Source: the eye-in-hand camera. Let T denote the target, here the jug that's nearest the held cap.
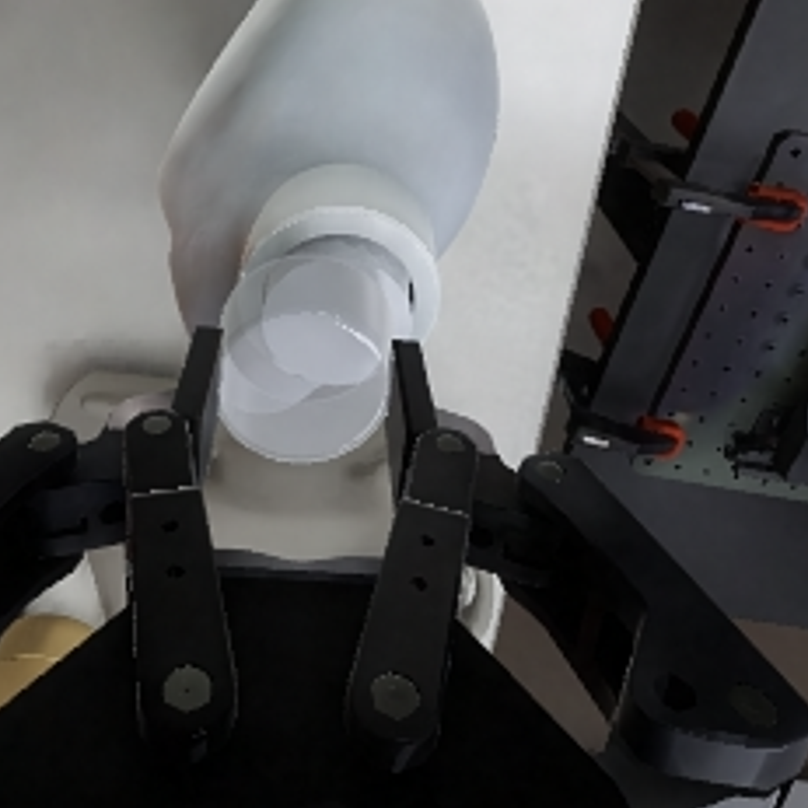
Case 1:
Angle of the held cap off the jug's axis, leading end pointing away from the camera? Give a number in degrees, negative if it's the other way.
2
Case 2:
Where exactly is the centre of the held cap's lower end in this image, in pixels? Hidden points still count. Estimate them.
(306, 331)
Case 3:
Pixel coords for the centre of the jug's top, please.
(336, 324)
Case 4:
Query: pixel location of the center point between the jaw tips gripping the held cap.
(304, 365)
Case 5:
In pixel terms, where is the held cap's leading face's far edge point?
(304, 404)
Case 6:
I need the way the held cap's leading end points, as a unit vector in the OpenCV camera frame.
[-0.01, -0.39, 0.92]
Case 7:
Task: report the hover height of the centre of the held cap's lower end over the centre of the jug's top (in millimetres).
3 mm
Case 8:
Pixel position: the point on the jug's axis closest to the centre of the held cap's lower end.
(336, 331)
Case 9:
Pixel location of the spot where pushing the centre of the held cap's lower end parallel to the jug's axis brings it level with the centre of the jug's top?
(307, 324)
